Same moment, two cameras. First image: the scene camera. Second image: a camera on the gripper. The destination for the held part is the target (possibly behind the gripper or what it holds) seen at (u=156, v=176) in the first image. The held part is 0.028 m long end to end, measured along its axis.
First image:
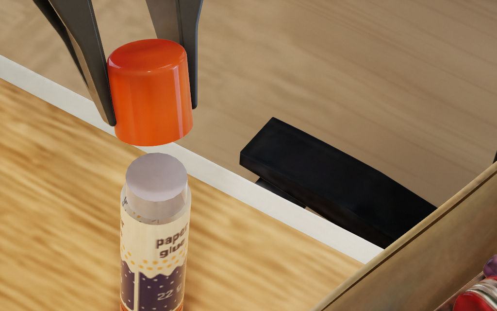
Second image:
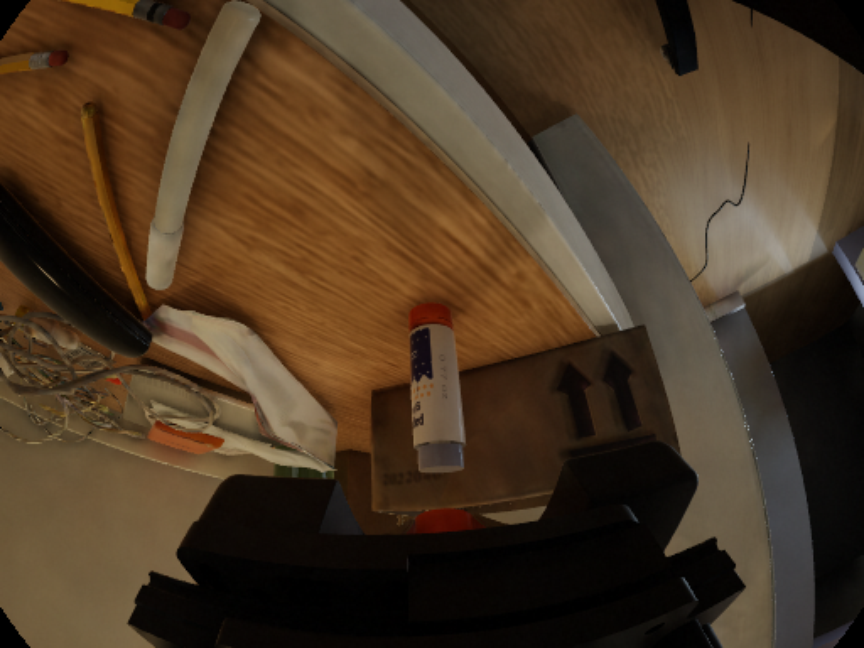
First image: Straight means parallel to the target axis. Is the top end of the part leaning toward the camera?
No
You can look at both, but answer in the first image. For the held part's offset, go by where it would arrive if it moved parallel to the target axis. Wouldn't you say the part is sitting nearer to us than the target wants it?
No
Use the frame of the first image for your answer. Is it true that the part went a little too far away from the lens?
Yes
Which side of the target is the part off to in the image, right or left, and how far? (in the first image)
Left, 0.9 mm
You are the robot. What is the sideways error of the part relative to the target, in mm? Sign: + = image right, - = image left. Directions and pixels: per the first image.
-0.9 mm
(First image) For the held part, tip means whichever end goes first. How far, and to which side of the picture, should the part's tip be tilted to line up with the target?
7° to the left
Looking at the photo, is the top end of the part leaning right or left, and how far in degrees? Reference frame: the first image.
Left, 7°
